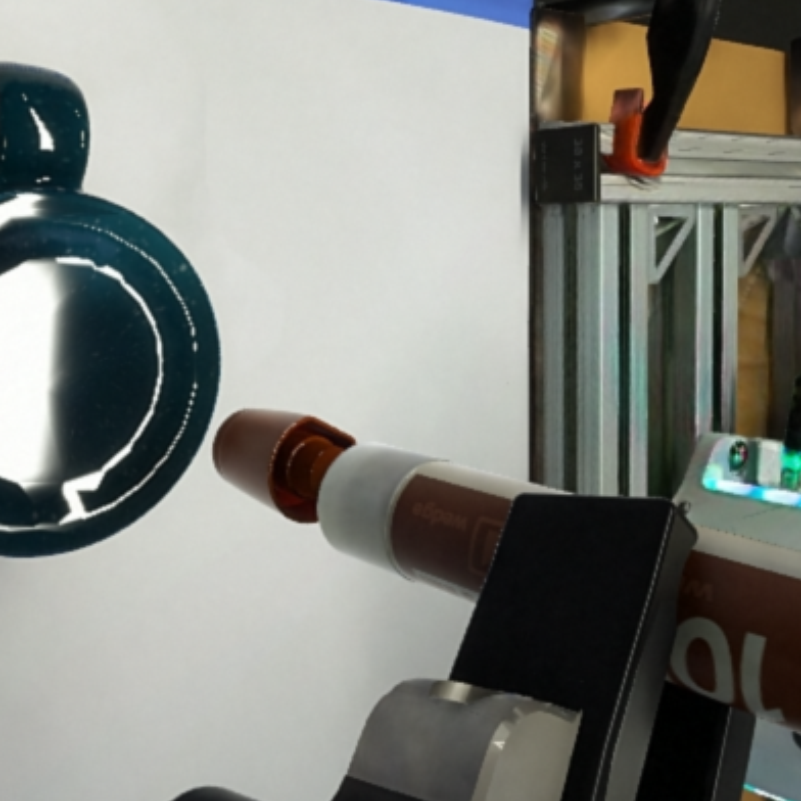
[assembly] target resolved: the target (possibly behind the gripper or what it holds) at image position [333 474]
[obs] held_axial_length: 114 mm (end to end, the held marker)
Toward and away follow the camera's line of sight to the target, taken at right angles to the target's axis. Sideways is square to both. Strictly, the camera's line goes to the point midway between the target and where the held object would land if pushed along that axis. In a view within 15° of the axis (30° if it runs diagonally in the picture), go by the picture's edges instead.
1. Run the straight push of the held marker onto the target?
No. Move the held marker 2.1 mm toward the top of the picture and 1.7 mm further from the camera. Then slide it straight on.
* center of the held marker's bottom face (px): (363, 498)
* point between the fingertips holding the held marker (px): (646, 549)
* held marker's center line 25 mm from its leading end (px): (474, 534)
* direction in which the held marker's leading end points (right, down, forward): [-0.65, -0.04, 0.76]
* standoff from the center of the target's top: 11.5 mm
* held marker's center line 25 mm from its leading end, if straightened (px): (472, 534)
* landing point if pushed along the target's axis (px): (321, 484)
